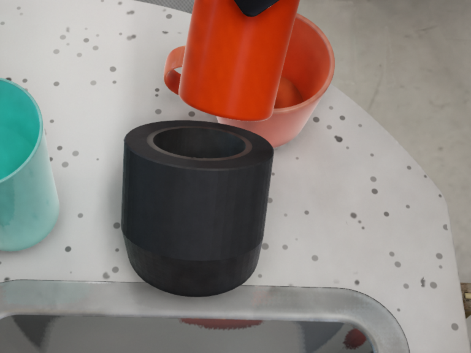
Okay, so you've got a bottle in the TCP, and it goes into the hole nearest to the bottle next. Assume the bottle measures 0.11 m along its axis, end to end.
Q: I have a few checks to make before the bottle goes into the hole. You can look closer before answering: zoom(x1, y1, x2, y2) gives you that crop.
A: zoom(60, 0, 340, 280)
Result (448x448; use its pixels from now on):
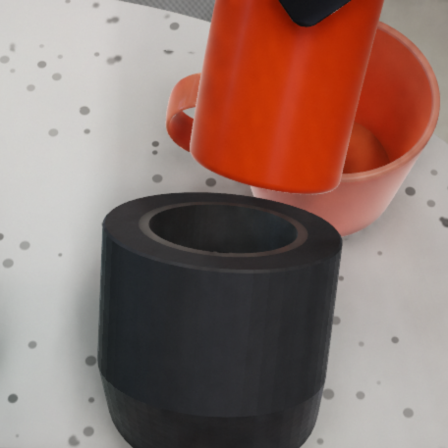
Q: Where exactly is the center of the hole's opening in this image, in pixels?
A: [223, 227]
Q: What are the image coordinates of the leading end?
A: [263, 170]
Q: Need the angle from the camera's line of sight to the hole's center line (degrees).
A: 71
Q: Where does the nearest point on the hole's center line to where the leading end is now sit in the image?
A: [230, 150]
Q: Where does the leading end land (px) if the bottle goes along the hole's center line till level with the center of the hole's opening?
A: [256, 251]
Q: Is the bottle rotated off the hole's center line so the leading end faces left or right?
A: Left
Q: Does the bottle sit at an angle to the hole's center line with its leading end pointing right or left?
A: Left
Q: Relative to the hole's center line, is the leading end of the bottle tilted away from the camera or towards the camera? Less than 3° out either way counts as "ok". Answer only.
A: ok
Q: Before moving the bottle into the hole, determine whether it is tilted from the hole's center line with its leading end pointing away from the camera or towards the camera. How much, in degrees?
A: 1° towards
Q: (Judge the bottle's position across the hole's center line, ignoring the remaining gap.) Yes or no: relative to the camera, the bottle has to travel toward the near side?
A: No
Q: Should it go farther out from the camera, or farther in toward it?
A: Farther out from the camera, 15 mm.
